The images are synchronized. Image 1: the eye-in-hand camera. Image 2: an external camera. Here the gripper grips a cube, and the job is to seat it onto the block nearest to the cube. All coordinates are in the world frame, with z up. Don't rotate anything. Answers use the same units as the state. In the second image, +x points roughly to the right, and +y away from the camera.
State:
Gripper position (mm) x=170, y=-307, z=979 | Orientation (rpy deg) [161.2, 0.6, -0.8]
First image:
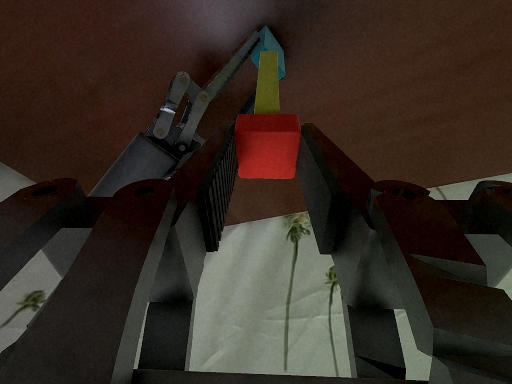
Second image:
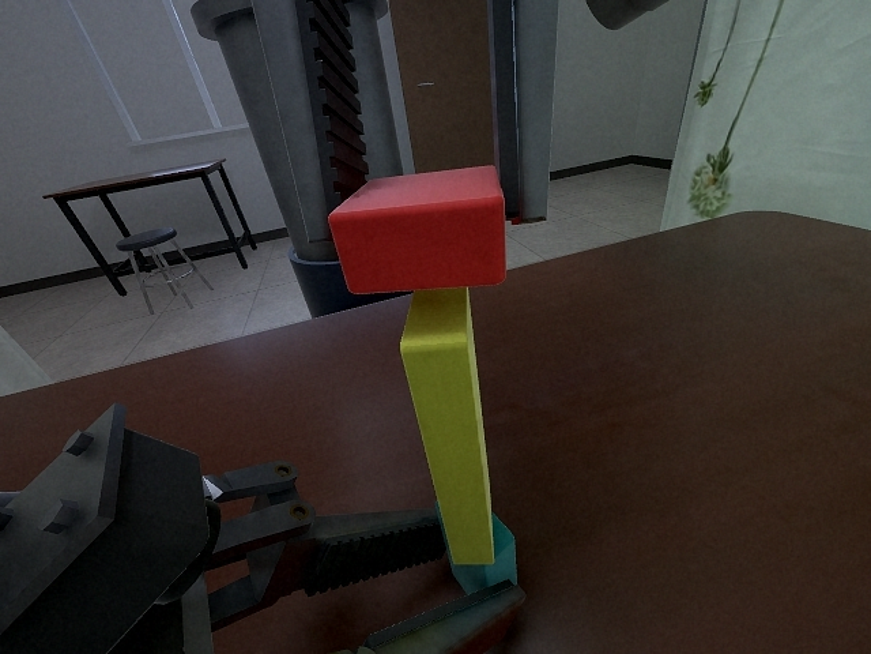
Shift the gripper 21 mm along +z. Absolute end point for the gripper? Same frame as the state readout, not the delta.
x=170, y=-307, z=1000
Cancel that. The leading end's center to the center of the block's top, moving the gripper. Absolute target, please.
x=170, y=-310, z=970
